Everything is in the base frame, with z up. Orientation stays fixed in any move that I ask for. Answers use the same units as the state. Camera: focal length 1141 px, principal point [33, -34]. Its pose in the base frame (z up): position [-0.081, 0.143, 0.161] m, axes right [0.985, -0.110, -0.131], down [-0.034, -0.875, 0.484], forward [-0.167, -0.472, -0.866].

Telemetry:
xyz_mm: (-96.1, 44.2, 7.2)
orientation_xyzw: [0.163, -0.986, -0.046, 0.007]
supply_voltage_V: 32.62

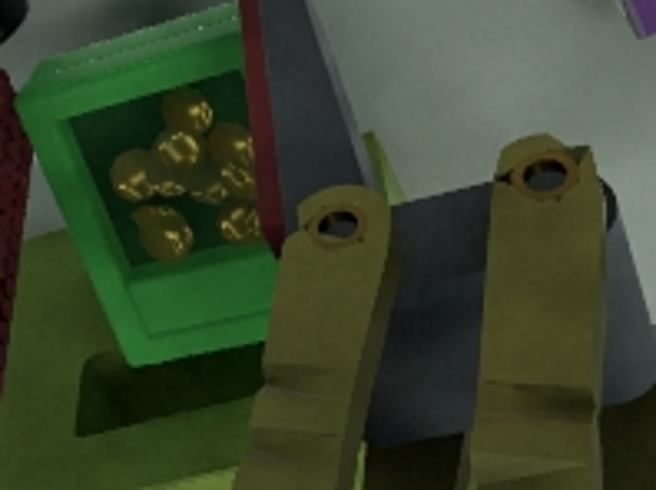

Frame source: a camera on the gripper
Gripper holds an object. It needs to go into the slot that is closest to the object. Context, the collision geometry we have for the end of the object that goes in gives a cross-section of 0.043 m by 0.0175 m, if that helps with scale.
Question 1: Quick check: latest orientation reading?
[0.163, -0.986, -0.046, 0.007]

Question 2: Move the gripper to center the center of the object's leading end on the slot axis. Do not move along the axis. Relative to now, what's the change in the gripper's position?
(-11.6, -4.7, 5.3)
